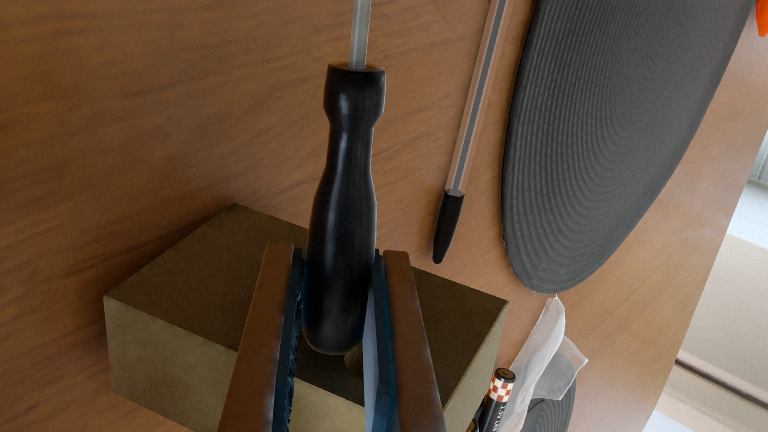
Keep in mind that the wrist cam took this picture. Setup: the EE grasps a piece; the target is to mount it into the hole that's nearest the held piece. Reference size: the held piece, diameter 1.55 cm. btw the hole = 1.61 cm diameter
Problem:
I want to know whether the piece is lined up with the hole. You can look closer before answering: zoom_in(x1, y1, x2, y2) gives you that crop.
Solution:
zoom_in(130, 52, 510, 432)
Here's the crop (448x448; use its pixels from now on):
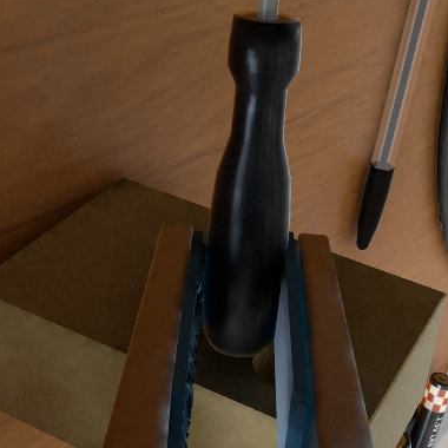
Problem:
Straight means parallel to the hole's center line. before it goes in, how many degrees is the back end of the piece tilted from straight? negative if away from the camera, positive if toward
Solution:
-9°
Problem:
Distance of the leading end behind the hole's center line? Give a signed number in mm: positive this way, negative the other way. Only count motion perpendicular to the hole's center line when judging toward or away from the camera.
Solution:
+0.2
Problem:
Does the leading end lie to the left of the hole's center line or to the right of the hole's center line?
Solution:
left
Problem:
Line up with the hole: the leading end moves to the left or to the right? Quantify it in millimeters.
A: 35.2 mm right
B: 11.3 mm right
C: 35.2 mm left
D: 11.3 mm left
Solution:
B
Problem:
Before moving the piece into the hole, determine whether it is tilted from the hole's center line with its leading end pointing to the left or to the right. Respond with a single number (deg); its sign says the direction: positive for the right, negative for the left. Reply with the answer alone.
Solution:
+1
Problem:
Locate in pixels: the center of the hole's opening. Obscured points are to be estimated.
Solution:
(293, 363)
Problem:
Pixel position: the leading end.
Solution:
(238, 346)
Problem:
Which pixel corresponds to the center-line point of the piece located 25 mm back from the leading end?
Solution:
(248, 232)
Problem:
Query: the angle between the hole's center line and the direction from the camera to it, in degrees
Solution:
48
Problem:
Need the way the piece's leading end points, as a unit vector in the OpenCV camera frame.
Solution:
[-0.10, 0.92, 0.37]
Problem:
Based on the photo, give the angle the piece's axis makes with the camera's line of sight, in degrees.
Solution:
59
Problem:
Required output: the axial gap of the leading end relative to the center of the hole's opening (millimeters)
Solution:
2.8
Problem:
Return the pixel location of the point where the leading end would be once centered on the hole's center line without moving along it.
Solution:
(294, 353)
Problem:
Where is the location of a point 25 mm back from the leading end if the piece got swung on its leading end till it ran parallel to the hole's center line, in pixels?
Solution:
(248, 243)
